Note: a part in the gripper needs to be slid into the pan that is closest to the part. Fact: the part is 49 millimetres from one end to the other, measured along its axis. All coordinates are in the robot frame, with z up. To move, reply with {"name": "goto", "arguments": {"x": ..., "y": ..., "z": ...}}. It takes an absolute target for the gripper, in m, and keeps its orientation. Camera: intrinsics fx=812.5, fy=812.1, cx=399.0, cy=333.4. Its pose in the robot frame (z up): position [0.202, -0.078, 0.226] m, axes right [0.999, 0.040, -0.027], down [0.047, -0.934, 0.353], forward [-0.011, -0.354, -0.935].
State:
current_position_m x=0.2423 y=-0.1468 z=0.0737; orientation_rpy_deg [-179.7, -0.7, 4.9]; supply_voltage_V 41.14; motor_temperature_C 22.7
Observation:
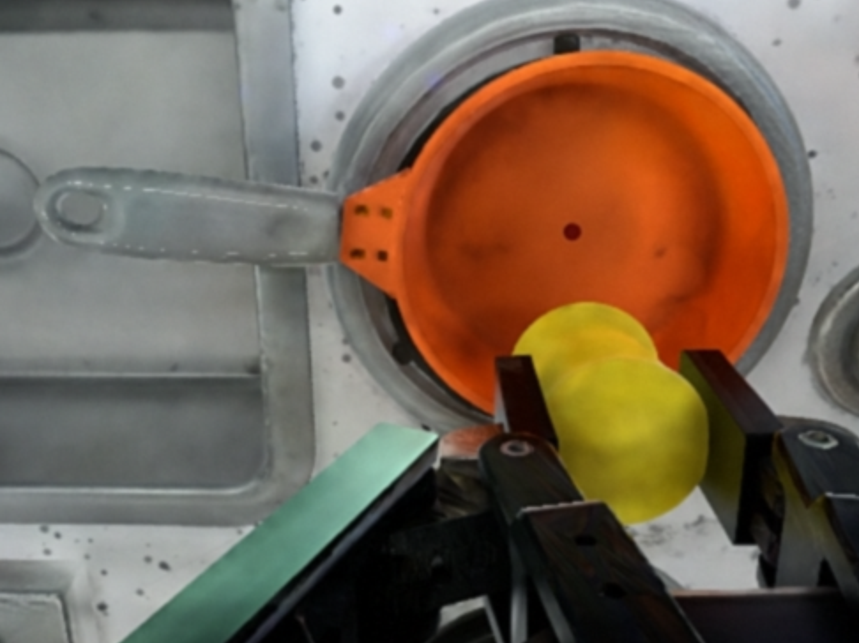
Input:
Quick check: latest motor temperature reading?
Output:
22.7 C
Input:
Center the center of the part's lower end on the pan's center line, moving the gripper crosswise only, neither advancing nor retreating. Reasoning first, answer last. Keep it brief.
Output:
Now at x=0.2423 y=-0.1468 z=0.0737
Move by x=-0.0011 y=0.0262 z=0.0000
x: 0.2423 - 0.0011 = 0.2412
y: -0.1468 + 0.0262 = -0.1206
z: 0.0737 + 0.0000 = 0.0737
So: {"name": "goto", "arguments": {"x": 0.2412, "y": -0.1206, "z": 0.0737}}
